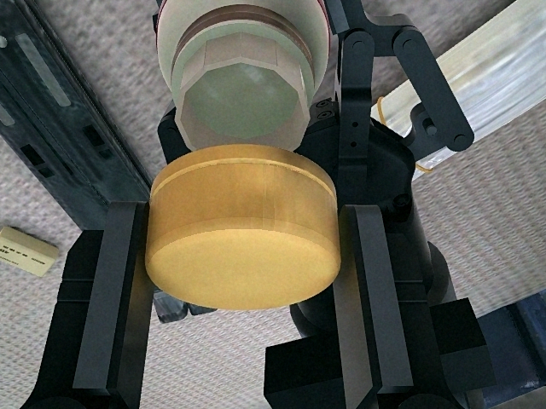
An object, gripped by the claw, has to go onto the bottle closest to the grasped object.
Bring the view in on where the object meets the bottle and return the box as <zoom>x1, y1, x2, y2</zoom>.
<zoom>70, 0, 390, 320</zoom>
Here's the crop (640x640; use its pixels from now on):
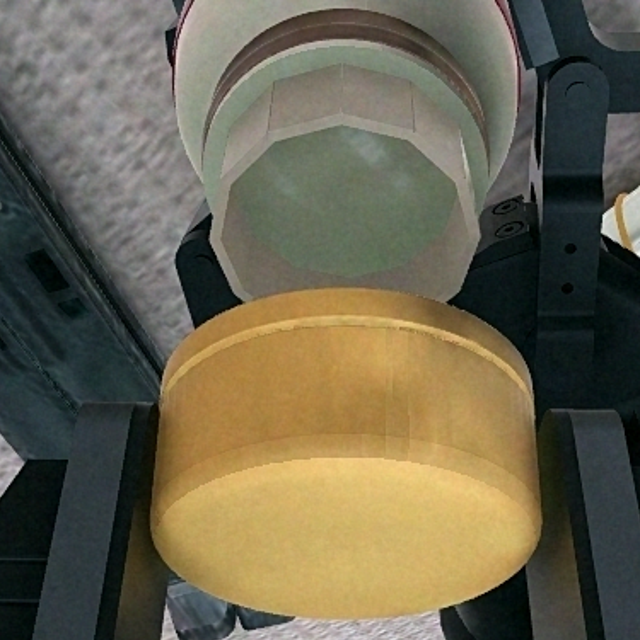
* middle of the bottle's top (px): [345, 237]
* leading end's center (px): [348, 401]
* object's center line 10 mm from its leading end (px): [348, 481]
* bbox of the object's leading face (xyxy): [161, 286, 532, 486]
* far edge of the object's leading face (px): [347, 487]
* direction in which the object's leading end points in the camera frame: [-0.02, -0.84, 0.53]

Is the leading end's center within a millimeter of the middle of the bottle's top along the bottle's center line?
no
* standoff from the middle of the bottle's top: 27.2 mm
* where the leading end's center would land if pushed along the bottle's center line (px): [350, 259]

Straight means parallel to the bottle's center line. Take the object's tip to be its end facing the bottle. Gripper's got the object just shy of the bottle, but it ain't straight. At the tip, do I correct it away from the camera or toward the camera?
Away

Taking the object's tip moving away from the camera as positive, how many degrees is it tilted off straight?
-15°

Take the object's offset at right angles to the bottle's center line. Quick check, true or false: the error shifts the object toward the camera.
False

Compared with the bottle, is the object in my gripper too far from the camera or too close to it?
It's too far from the camera.

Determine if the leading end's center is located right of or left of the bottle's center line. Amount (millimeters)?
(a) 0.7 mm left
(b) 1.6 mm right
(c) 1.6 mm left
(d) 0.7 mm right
d

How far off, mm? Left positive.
-0.7 mm
